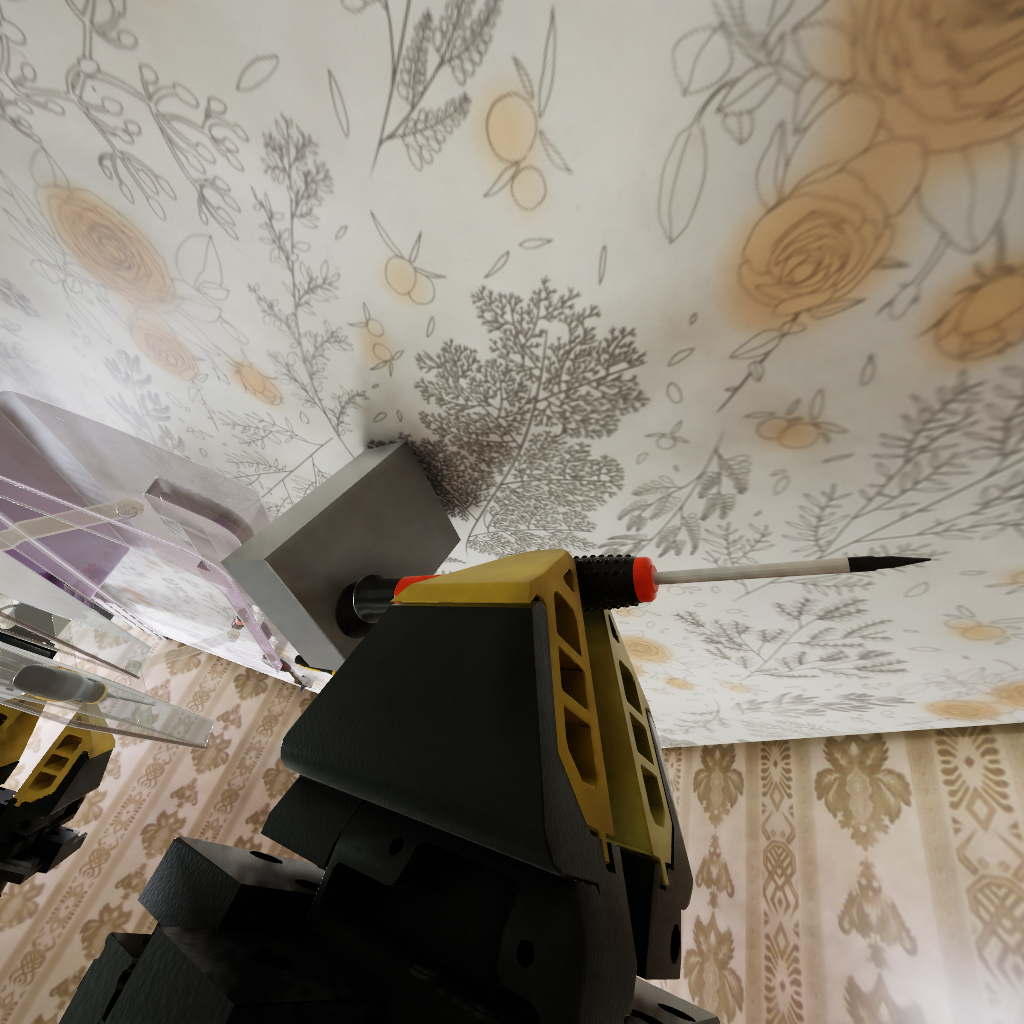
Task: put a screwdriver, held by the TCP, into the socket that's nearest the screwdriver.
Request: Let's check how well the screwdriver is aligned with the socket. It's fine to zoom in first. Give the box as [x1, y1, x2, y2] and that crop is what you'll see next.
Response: [280, 510, 430, 660]
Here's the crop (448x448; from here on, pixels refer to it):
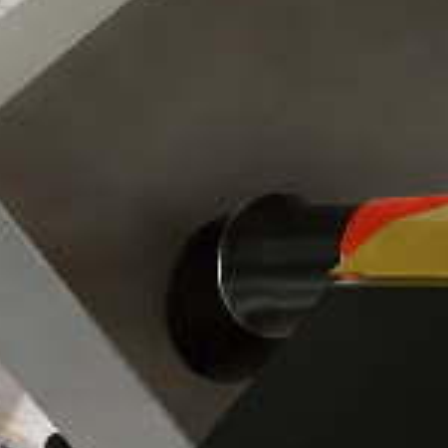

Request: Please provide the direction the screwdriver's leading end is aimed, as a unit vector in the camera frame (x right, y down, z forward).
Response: [-0.85, 0.14, 0.50]

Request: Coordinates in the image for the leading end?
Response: (267, 264)

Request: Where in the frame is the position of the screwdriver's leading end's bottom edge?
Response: (264, 337)

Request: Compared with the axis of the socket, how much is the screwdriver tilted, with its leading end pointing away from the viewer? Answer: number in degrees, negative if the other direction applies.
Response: -3

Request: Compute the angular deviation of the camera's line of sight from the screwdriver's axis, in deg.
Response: 42

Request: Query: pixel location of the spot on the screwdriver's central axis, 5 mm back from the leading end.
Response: (299, 262)

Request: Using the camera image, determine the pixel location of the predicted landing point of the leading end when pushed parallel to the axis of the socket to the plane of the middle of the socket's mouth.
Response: (219, 263)

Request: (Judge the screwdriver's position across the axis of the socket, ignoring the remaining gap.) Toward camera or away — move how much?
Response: 3.1 mm away from the camera.

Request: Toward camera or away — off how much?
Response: 3.1 mm toward the camera.

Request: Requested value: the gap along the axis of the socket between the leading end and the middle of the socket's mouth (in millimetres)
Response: 8.4

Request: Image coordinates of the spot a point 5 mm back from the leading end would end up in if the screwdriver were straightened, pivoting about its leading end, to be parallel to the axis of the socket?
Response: (297, 265)

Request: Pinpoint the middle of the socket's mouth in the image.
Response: (238, 297)
